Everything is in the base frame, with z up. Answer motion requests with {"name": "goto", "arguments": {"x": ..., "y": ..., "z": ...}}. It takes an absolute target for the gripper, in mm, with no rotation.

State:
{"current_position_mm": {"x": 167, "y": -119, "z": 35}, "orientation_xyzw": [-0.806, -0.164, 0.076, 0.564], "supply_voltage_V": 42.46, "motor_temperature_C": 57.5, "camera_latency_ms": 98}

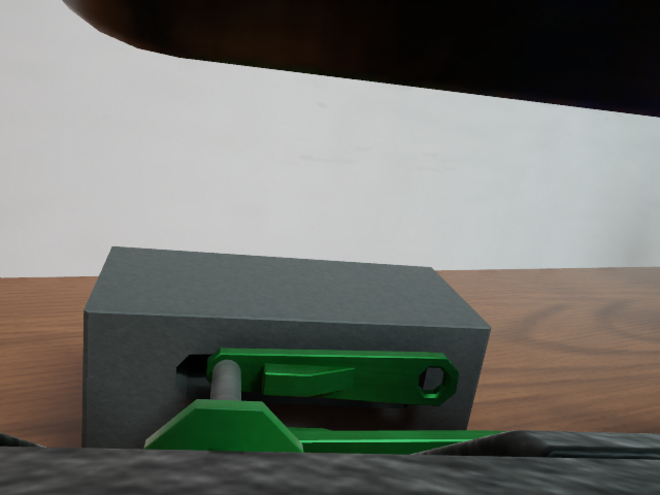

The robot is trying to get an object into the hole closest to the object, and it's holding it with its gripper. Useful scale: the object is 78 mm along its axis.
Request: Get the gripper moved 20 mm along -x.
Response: {"name": "goto", "arguments": {"x": 147, "y": -119, "z": 35}}
